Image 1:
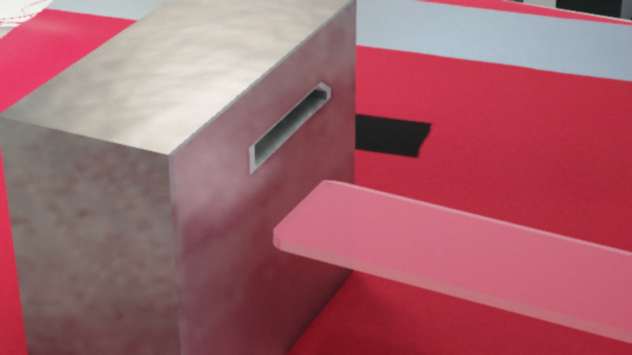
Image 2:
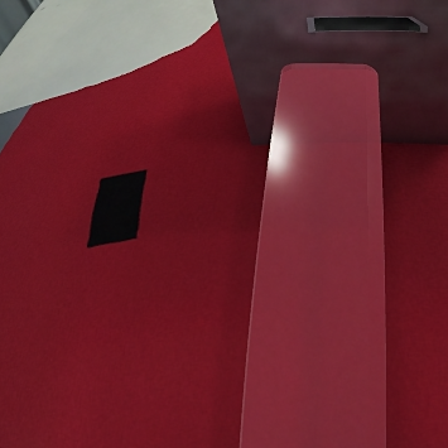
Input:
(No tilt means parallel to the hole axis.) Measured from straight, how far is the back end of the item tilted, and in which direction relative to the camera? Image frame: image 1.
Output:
1.7°, away from the camera

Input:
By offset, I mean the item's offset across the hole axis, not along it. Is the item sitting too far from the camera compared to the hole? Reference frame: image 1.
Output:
No

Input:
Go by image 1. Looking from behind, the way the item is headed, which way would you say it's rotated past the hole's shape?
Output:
Clockwise.

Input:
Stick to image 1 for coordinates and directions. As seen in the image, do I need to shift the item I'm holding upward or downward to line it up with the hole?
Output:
upward

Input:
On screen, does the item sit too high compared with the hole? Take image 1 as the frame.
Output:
No

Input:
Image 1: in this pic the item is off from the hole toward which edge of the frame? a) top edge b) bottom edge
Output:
b
